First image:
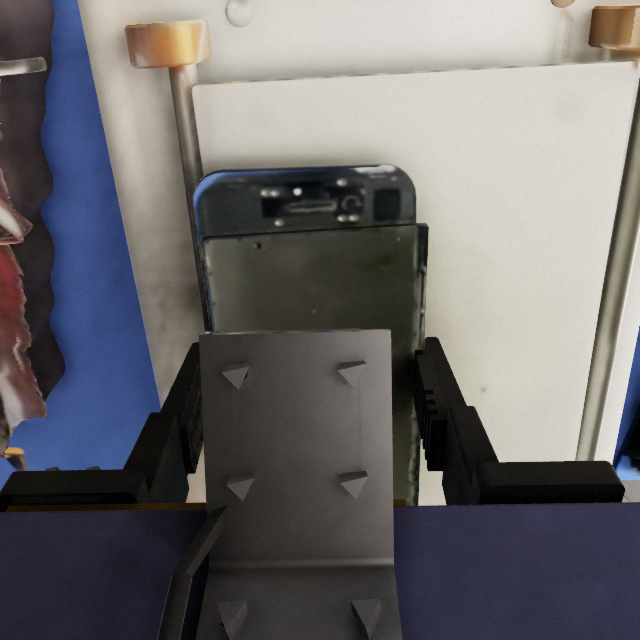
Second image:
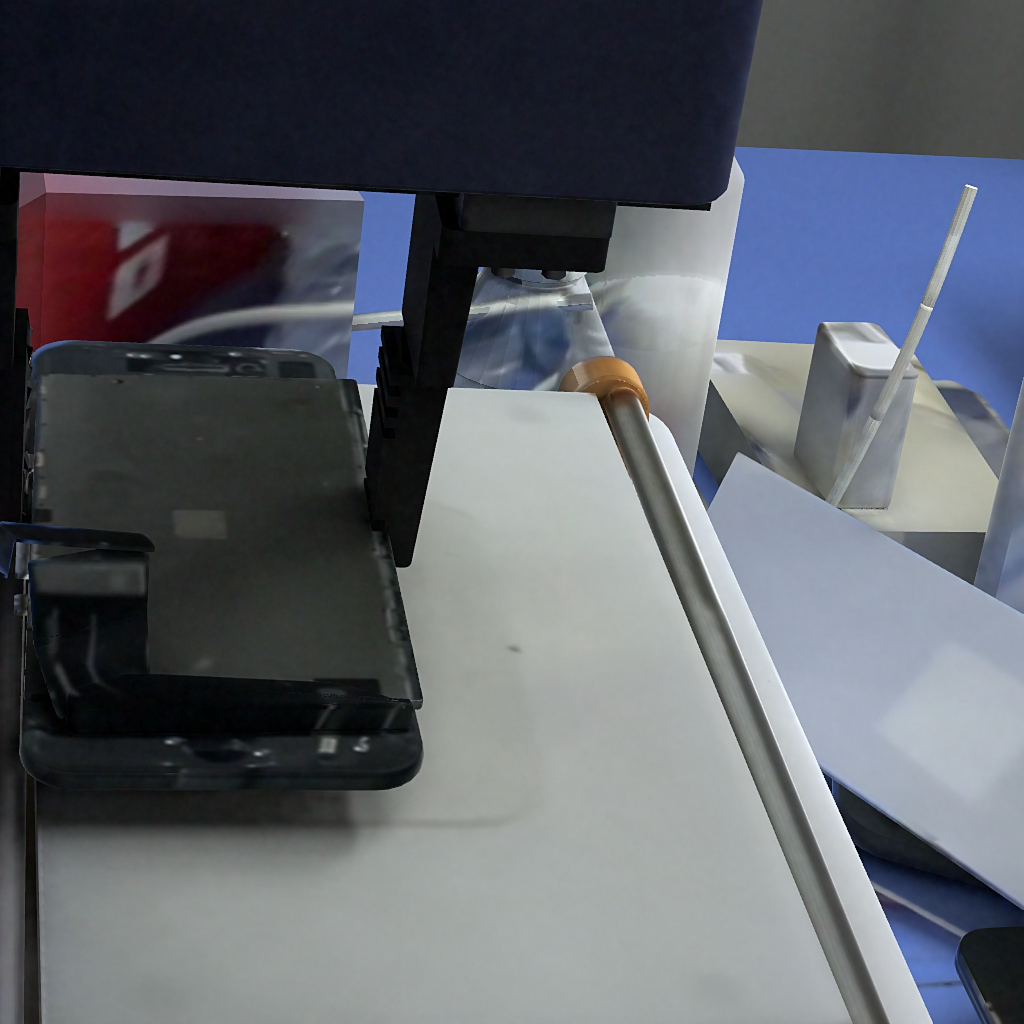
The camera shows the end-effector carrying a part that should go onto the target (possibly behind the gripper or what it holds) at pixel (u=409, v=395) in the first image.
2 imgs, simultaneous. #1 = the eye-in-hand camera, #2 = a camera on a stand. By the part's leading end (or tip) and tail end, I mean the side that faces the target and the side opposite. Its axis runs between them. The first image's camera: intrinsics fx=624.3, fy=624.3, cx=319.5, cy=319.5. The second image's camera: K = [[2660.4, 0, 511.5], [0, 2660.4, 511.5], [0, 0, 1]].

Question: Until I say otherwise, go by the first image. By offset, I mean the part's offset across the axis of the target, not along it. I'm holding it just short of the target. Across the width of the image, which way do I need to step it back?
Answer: To the right.
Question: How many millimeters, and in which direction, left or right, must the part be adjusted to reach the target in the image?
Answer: 28.0 mm, right
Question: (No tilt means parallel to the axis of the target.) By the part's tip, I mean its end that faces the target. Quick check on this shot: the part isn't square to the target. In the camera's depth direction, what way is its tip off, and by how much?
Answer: Toward the camera, 2°
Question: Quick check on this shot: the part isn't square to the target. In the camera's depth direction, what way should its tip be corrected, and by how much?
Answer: Away from the camera, 2°
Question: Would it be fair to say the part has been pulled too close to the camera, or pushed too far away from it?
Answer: pulled
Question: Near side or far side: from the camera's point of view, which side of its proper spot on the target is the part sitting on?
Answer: Near side
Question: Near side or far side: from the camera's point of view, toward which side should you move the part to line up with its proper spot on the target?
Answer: Far side
